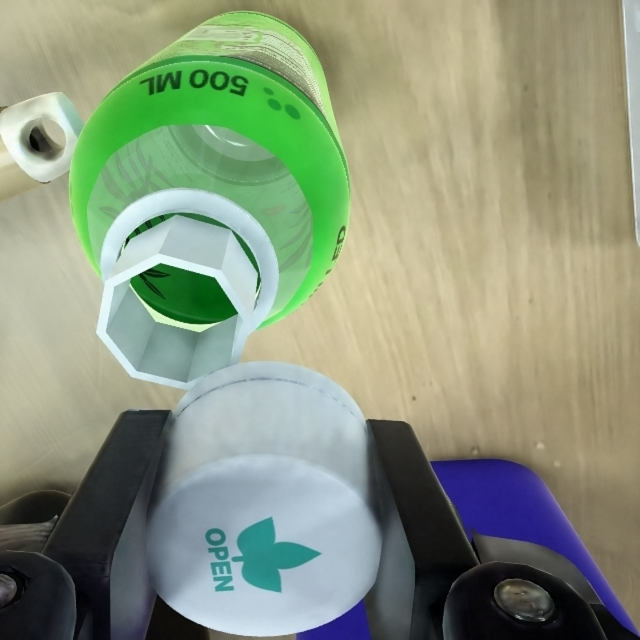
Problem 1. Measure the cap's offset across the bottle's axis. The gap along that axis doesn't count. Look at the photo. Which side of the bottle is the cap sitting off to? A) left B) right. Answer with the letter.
B
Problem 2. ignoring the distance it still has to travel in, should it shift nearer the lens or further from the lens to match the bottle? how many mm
nearer the lens, 8.6 mm
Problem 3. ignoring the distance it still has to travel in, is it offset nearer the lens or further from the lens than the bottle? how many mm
further from the lens, 8.6 mm
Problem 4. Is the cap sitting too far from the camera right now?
Yes
